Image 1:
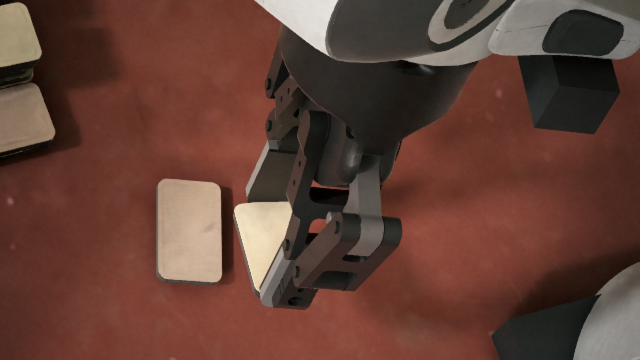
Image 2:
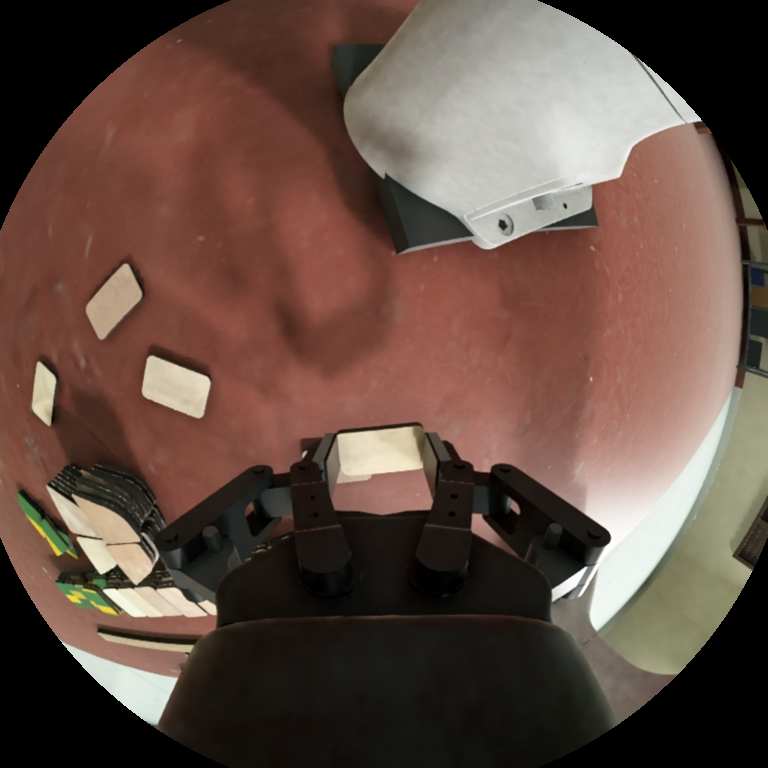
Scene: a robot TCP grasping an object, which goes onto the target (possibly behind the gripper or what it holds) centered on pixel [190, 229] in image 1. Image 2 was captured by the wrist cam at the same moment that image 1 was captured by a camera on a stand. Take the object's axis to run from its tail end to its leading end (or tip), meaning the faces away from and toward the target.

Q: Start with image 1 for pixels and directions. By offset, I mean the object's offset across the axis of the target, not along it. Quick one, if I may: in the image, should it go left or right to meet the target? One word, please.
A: left
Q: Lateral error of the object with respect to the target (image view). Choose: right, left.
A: Right
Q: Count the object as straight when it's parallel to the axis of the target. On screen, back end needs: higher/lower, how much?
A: Lower, 15°
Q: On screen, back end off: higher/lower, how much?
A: Higher, 15°
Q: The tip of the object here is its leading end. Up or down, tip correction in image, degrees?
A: Up 15°
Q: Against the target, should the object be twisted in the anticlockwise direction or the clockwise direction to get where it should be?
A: clockwise
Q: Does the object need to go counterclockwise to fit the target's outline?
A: No
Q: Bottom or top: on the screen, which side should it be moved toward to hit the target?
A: top
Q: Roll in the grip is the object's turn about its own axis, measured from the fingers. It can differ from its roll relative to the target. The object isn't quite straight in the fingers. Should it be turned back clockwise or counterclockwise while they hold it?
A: It should be turned back clockwise, 6 degrees.
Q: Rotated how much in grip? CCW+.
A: +6°
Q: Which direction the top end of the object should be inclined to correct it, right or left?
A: It should be inclined to the right.
